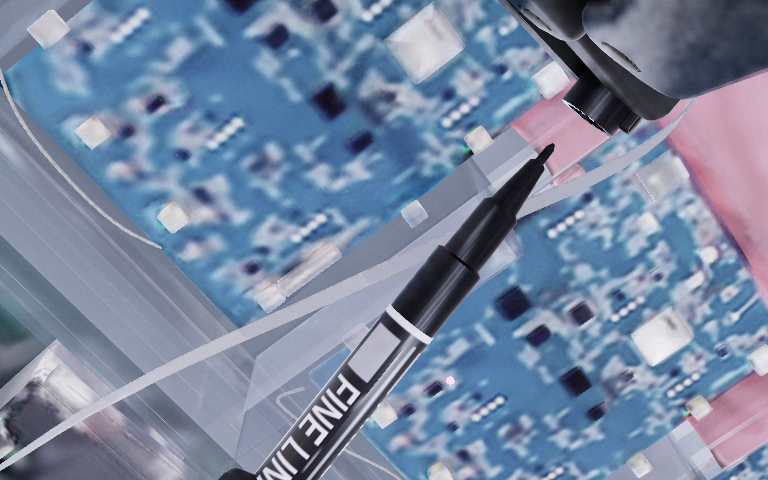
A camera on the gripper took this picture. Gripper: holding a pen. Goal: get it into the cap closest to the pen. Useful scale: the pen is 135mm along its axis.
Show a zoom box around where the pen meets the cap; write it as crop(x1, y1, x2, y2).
crop(430, 70, 670, 310)
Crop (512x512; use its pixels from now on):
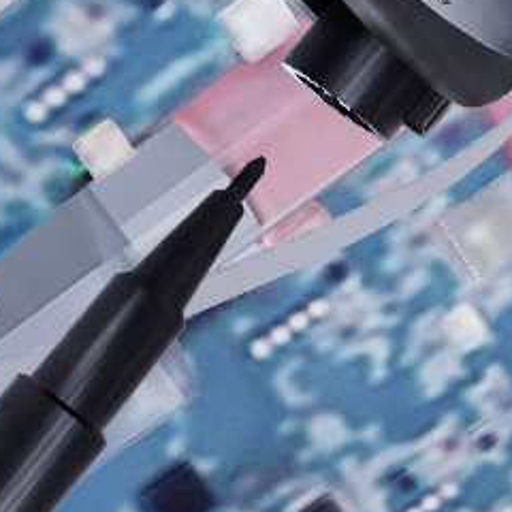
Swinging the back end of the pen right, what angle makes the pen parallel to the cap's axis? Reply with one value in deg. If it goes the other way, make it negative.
-1
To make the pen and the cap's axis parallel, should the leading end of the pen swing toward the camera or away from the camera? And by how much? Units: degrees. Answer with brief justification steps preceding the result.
If it were straight, the pen would be seen about 88° from end-on
It's seen about 79° from end-on
Its back end leans 88 - 79 = 9° toward the camera, so its leading end points away from the camera
=> toward, 9 degrees
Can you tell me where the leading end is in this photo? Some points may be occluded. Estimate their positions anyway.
(263, 158)
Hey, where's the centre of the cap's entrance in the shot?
(335, 102)
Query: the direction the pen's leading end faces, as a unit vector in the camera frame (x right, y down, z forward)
[0.62, -0.78, -0.04]
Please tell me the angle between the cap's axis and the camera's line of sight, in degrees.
85 degrees
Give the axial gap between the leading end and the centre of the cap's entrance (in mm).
7.0 mm
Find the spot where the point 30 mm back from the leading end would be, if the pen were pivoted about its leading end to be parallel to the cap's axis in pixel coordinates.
(37, 435)
